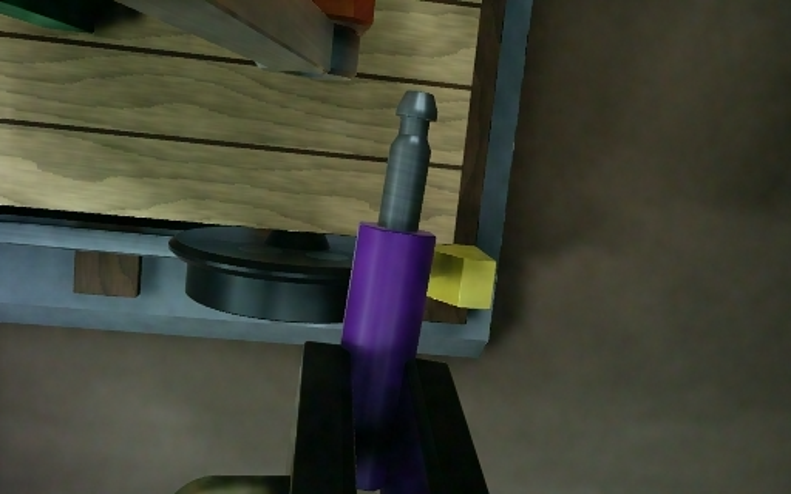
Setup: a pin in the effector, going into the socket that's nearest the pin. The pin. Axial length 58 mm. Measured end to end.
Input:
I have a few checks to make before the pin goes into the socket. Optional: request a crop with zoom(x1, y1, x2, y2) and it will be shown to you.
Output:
zoom(230, 0, 680, 450)
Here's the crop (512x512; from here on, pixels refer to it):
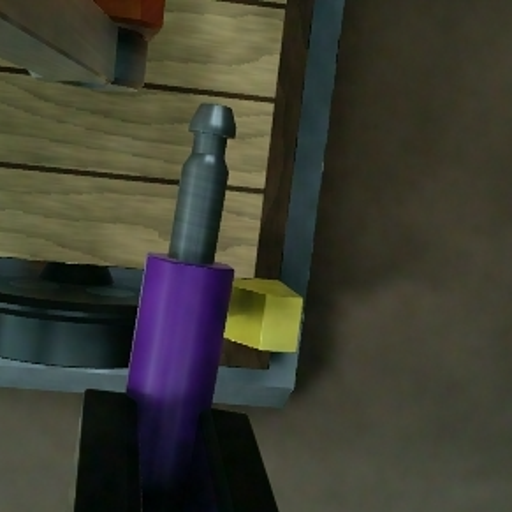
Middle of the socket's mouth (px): [86, 84]
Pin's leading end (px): [216, 105]
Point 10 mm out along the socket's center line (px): [79, 161]
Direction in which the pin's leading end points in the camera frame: [0.16, -0.98, -0.11]
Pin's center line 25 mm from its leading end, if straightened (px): [195, 300]
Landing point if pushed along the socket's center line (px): [217, 96]

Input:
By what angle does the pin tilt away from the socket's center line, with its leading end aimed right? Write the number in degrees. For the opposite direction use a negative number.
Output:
3.5

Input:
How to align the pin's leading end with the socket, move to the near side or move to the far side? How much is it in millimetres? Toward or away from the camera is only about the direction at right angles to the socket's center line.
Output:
Can't tell exactly from this view: probably between 3.0 mm to the far side and 14.0 mm to the far side. A closer look or another angle would help.

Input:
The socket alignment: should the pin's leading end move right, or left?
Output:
Left

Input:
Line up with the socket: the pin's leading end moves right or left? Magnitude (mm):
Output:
16.7 mm left
